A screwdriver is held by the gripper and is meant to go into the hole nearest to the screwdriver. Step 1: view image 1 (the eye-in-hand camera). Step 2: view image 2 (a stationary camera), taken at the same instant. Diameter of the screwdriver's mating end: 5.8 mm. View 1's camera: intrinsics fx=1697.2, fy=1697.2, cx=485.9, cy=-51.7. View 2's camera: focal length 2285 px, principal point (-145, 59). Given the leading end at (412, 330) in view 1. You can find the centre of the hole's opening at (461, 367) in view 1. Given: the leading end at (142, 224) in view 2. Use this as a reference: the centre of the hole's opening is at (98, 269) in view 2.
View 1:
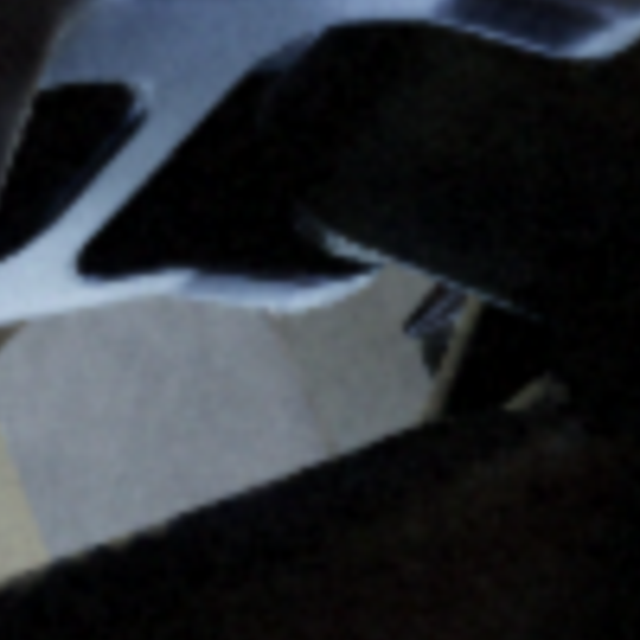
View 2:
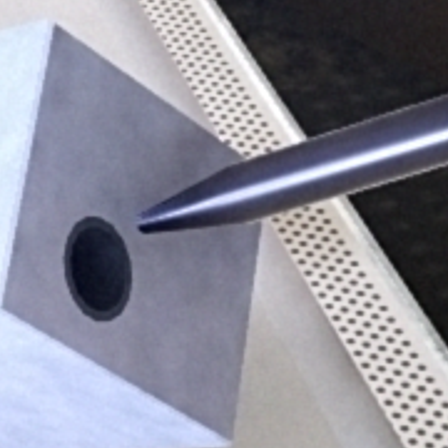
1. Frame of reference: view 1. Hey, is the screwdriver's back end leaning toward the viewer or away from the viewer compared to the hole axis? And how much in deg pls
toward, 6°
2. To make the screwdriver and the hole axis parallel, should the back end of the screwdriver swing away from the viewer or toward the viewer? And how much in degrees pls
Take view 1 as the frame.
away, 6°
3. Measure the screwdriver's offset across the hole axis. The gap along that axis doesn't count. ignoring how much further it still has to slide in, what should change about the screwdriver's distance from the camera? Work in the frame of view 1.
make it farther
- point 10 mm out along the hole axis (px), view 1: (532, 308)
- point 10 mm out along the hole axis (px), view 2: (181, 256)
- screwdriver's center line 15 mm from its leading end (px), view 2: (266, 185)
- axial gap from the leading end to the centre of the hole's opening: 0.14 cm
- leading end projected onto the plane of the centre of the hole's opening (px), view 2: (131, 226)
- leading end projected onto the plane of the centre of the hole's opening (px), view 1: (402, 338)
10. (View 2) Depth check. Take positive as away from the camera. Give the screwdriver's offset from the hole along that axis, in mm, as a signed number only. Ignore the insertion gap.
+6.2
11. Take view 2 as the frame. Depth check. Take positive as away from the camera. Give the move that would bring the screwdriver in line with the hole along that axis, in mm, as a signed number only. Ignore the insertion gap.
-6.2
